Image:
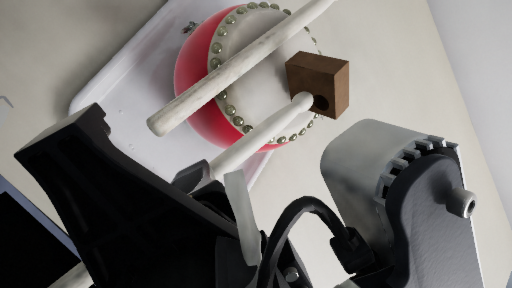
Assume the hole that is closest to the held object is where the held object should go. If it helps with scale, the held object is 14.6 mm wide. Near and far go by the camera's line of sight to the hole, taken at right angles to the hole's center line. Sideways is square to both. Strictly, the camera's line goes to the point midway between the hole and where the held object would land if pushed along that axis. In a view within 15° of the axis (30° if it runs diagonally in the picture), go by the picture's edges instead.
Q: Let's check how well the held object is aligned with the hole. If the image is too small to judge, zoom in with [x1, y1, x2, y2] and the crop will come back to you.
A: [240, 40, 340, 140]
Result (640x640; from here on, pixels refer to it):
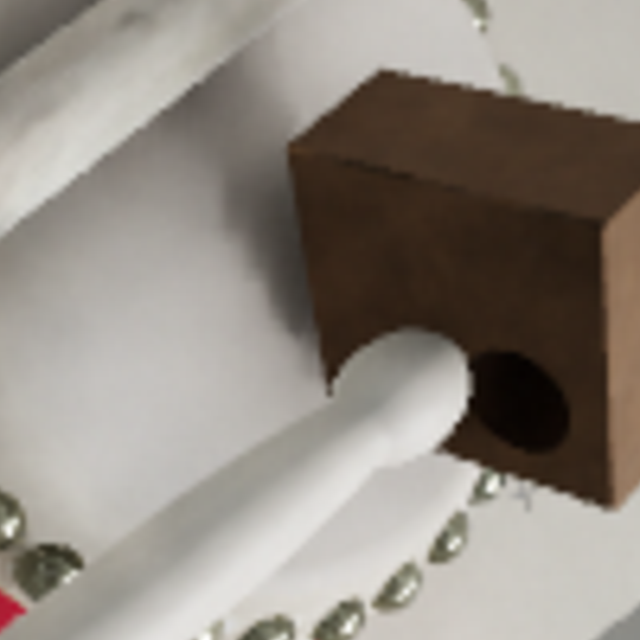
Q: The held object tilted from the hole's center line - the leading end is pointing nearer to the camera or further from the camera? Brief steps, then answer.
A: Leading end at [453, 354]
50 mm back along its center line: [156, 589]
If it were straight, that would be at [196, 601]
The difference has a component of 23.9 px further from the camera
At about 4.3 px/mm, that's 23.9 / 4.3 = 5.6 mm
Its back end leans asin(5.6 / 50) = 6° that way, so its leading end points nearer to the camera
Answer: nearer
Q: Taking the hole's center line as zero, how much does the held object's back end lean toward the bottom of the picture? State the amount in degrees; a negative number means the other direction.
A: -5
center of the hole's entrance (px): [516, 401]
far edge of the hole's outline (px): [487, 428]
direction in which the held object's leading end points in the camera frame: [0.74, -0.59, 0.33]
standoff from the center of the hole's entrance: 2.5 mm
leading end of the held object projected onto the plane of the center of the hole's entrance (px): [464, 343]
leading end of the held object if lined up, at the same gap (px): [505, 412]
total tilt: 8°
